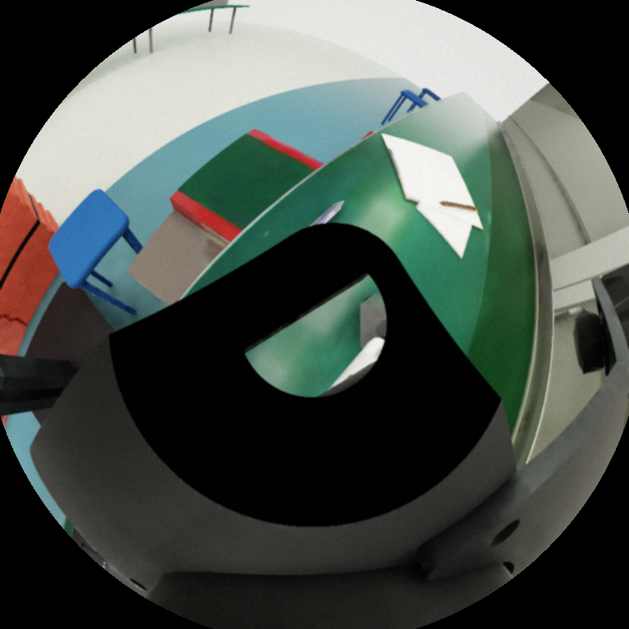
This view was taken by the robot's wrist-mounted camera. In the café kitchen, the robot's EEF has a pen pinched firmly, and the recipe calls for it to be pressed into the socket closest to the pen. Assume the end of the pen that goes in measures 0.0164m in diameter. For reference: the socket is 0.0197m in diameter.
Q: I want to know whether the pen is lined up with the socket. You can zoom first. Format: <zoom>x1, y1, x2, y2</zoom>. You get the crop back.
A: <zoom>310, 300, 410, 400</zoom>
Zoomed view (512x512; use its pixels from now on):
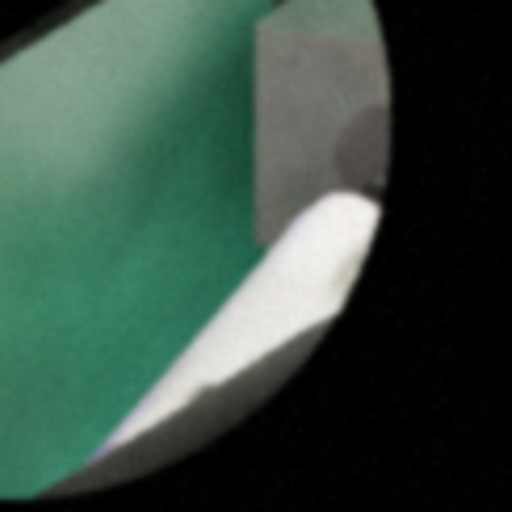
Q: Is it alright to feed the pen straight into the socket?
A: Not yet. Shift the pen 5 mm toward the top of the picture. Then push it straight in.
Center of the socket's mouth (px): [389, 159]
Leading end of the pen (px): [384, 186]
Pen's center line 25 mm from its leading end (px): [337, 253]
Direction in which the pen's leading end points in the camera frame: [0.54, -0.33, 0.78]
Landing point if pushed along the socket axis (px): [386, 183]
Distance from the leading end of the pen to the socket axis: 5 mm
